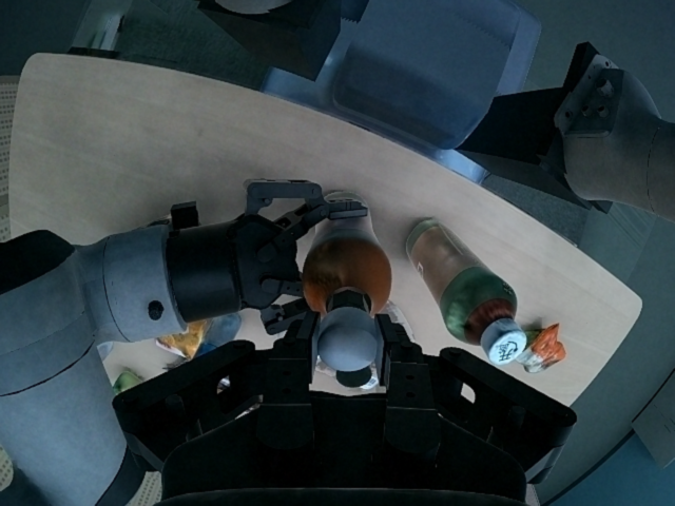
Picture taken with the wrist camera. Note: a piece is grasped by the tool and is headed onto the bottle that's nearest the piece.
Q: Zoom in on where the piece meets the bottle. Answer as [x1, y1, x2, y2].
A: [300, 260, 410, 370]
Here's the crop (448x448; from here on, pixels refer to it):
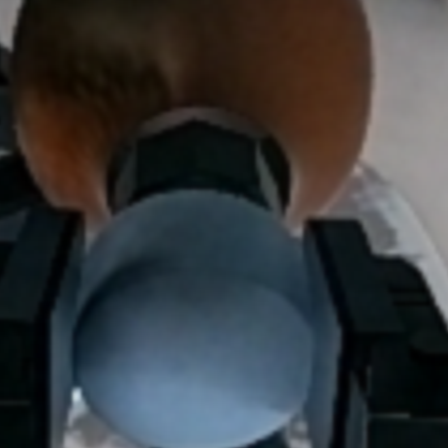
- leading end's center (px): x=195, y=282
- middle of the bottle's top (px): x=198, y=241
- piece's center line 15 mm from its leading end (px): x=194, y=357
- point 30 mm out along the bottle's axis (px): x=206, y=383
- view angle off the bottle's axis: 35 degrees
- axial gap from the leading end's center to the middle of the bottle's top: 13.6 mm
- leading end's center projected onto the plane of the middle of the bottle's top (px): x=192, y=224
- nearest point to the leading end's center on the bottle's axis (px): x=201, y=300
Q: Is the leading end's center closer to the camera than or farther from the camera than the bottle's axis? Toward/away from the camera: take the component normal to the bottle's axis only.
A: closer
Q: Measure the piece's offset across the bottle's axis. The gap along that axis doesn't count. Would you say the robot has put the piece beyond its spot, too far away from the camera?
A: No
